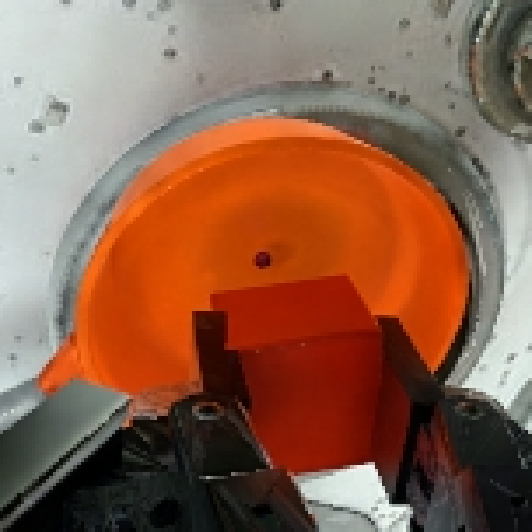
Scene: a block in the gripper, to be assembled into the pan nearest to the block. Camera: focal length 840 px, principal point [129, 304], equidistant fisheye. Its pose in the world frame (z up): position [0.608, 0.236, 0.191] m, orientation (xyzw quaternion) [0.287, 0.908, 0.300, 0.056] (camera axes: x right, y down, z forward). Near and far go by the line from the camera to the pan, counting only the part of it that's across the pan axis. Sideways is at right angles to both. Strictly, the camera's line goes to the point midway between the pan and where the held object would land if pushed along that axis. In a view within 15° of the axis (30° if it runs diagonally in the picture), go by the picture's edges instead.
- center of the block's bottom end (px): [285, 344]
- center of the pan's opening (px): [279, 322]
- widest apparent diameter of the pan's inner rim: 377 px
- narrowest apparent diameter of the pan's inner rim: 296 px
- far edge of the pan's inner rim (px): [320, 443]
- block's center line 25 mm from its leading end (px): [303, 401]
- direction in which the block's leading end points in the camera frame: [0.02, -0.39, 0.92]
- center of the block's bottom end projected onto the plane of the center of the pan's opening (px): [277, 322]

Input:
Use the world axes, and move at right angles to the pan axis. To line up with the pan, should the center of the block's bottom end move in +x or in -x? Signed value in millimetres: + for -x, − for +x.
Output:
0.4

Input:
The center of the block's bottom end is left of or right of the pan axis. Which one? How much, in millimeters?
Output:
left, 0.4 mm

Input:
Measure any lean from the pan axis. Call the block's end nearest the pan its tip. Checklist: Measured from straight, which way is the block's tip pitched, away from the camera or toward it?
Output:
The tip is pitched 13.3° away from the camera.

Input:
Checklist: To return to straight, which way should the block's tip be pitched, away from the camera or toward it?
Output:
The tip should be pitched 13.3° toward the camera.

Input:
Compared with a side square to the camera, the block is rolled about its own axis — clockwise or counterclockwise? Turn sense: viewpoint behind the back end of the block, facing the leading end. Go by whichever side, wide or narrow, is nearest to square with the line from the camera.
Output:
clockwise

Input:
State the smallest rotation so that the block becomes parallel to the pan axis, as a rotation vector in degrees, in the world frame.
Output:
[-13, 3, 0]

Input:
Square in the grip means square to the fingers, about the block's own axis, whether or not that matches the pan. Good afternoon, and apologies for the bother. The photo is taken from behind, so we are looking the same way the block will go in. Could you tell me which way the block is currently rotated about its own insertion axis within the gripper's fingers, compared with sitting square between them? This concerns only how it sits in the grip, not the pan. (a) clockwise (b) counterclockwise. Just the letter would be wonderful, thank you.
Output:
b

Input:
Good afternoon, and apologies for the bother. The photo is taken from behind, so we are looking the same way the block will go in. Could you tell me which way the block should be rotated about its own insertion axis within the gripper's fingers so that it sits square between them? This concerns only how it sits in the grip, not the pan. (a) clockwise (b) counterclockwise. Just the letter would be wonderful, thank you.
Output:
a

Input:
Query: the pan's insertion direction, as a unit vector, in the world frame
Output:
[0.00, 0.00, -1.00]
